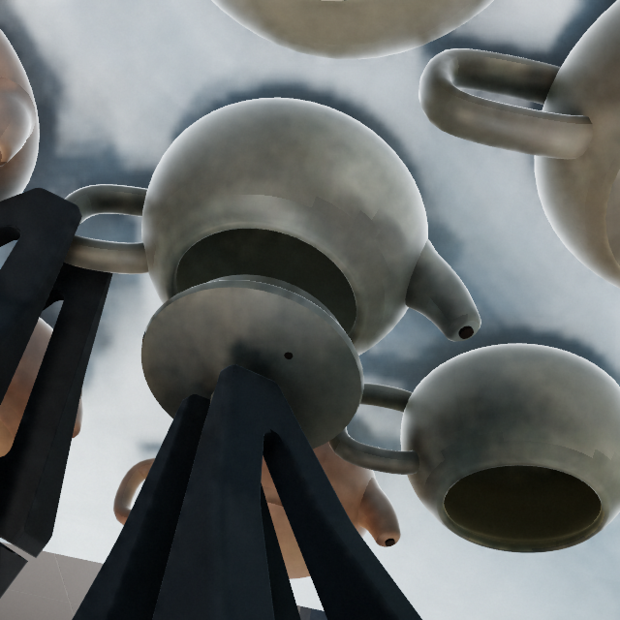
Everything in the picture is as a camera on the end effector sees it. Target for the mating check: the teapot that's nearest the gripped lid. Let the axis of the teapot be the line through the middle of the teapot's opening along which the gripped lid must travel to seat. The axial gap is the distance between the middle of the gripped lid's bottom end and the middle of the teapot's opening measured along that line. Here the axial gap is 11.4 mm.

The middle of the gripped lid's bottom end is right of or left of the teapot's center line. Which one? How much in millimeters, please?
2.2 mm right
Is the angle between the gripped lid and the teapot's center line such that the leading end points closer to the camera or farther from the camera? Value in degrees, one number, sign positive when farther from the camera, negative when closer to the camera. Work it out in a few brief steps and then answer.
If it were straight, the gripped lid would be seen about 48° from end-on
It's seen about 42° from end-on
Its back end leans 48 - 42 = 6° closer to the camera, so its leading end points farther from the camera
Answer: +6
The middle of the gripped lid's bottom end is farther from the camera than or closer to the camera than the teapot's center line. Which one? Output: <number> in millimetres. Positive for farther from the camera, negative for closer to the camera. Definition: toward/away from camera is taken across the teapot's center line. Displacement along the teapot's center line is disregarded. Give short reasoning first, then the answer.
Leading end at (259,349), teapot at (263,304)
Gap along the axis ≈ 11.4 mm
Pushed straight in, it lands at (269,316)
Its miss has a component of 10.4 px farther from the camera
Scale that way ≈ 2.85 px/mm
Offset = 10.4 / 2.85 = 3.6 mm
Answer: +3.6
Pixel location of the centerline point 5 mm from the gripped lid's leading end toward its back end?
(255,362)
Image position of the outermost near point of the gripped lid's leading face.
(281,278)
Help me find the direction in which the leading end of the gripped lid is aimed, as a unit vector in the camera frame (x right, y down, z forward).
[0.15, -0.59, 0.79]
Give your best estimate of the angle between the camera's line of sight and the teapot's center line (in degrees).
44
